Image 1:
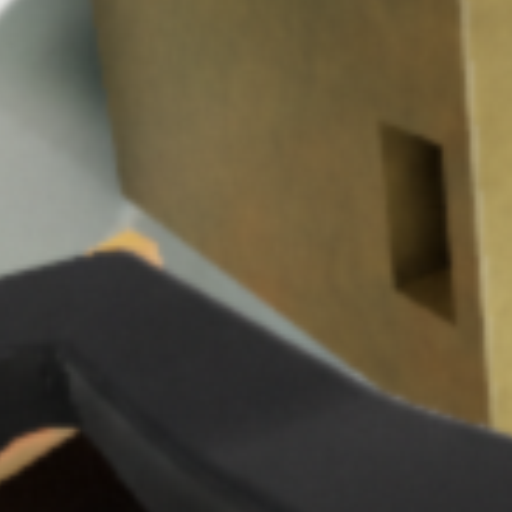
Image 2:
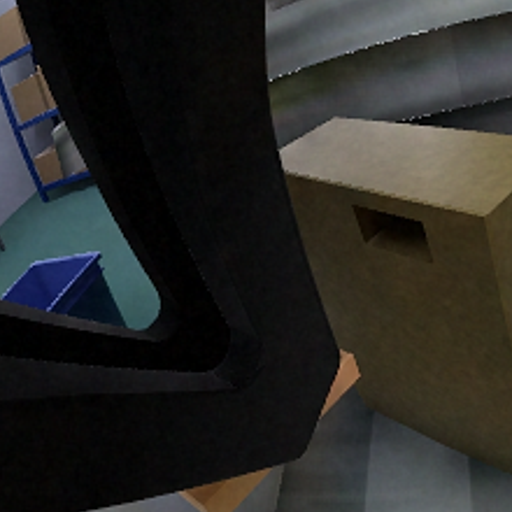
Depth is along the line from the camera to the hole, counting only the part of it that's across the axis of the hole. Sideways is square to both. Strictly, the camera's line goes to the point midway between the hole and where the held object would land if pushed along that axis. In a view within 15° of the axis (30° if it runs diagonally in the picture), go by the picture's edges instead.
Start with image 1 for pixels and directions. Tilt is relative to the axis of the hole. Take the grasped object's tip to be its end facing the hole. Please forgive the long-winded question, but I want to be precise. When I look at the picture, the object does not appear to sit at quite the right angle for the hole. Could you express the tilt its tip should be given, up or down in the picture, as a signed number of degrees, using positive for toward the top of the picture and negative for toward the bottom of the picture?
-10°
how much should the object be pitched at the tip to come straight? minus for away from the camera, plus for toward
+4°
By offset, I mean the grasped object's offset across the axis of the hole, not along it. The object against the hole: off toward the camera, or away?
away
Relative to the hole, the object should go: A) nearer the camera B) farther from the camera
A
